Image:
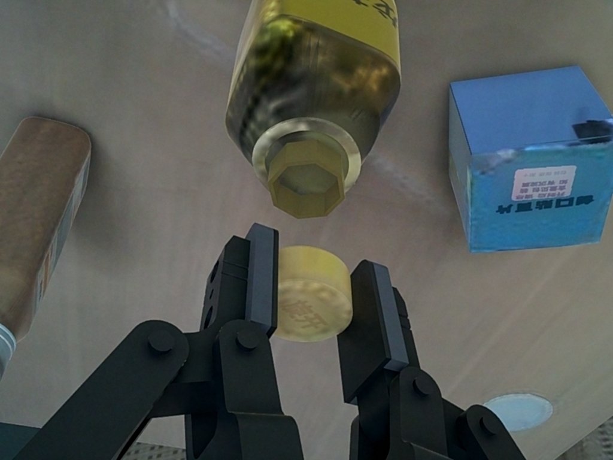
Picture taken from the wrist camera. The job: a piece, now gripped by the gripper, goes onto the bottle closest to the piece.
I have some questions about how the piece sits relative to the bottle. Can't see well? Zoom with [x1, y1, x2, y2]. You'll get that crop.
[150, 110, 410, 370]
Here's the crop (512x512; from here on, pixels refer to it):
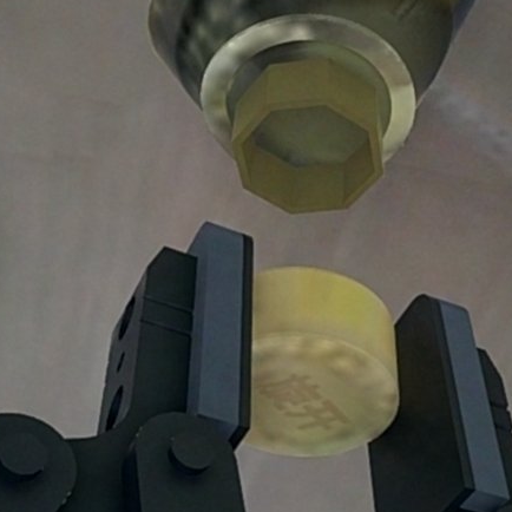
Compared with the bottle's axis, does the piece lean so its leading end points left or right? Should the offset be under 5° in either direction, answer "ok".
ok
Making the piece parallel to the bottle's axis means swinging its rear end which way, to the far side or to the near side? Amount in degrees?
2° to the near side
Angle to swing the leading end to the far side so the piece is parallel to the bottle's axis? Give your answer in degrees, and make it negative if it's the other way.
2
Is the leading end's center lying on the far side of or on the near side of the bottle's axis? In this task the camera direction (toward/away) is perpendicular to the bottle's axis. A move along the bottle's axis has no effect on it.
Far side
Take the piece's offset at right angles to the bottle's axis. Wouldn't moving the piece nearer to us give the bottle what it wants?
Yes
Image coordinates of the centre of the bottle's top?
x=308, y=158
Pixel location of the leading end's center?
x=297, y=327
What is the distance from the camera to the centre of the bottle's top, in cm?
17.7 cm
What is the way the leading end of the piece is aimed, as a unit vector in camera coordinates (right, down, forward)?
[0.03, -0.71, 0.70]
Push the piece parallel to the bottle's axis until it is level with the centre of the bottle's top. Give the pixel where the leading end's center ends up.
x=302, y=226
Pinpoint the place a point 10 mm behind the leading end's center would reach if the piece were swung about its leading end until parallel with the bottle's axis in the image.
x=294, y=378
